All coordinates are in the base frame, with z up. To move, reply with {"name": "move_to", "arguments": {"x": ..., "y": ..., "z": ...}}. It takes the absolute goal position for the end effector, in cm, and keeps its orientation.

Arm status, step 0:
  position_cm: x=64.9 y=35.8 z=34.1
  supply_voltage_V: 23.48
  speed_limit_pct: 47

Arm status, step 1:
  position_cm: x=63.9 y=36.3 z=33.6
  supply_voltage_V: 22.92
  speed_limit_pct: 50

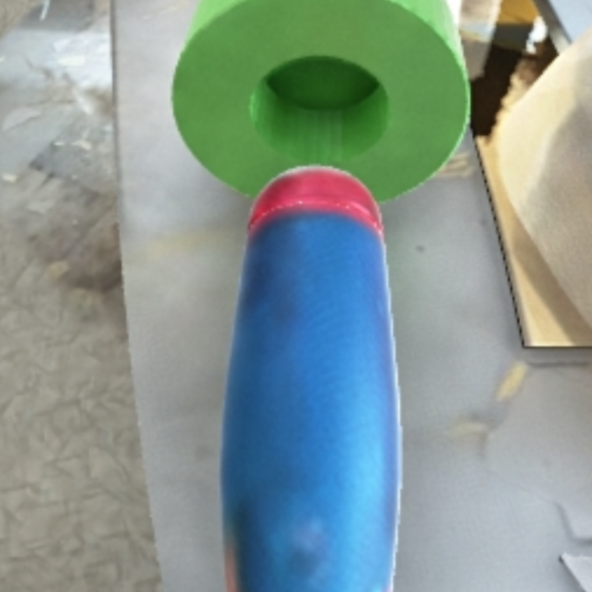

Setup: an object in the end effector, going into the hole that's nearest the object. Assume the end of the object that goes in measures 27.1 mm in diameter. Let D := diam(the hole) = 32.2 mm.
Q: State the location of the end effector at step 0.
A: x=64.9 y=35.8 z=34.1

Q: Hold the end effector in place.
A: {"name": "move_to", "arguments": {"x": 63.9, "y": 36.3, "z": 33.6}}
